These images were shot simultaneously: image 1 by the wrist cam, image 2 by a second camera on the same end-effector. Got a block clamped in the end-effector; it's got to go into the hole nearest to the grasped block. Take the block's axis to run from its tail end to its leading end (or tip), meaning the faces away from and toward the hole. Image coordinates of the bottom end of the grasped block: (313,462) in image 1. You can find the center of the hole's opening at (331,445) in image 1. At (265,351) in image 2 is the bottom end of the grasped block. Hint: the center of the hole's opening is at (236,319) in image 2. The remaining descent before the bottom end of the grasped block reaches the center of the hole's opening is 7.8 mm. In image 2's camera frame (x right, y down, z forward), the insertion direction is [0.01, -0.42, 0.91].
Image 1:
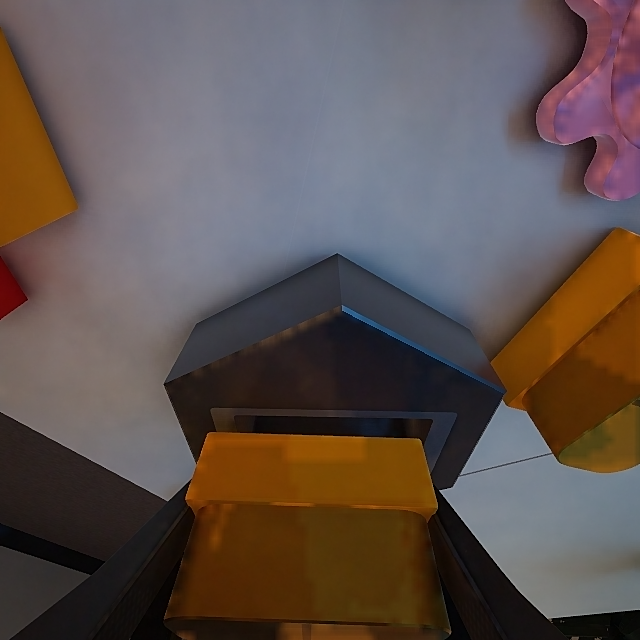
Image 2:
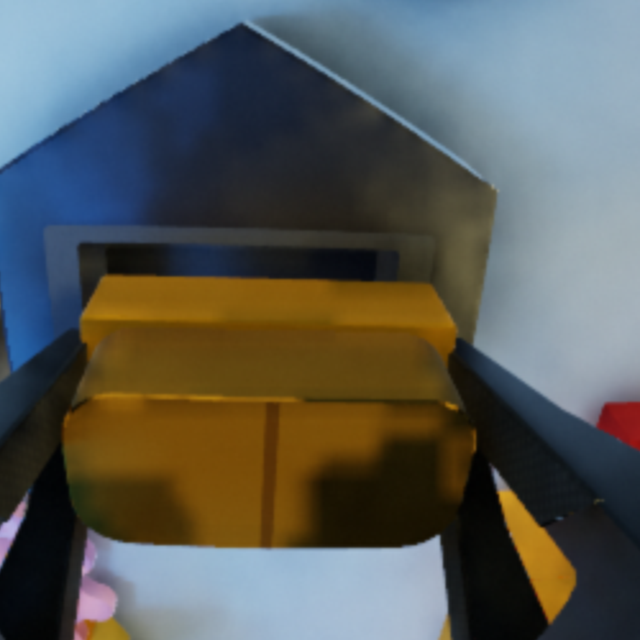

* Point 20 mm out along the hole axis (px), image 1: (333,507)
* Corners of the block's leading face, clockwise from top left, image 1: (206,431), (421,438), (402,488), (224,482)
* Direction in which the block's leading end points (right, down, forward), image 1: [0.02, -0.60, 0.80]
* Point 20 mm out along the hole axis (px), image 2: (232,369)
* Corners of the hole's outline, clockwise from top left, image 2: (77,242), (400,250), (383,390), (89,381)
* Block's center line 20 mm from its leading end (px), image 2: (267,408)
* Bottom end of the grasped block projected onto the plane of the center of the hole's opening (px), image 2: (265,333)
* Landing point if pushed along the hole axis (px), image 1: (314,440)
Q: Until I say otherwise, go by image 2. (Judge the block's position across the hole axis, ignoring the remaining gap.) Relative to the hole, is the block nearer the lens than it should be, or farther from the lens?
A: Farther
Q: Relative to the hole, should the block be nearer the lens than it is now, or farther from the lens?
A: Nearer
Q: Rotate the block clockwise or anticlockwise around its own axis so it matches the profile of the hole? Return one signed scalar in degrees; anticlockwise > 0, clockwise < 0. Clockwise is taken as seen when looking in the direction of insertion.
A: 0
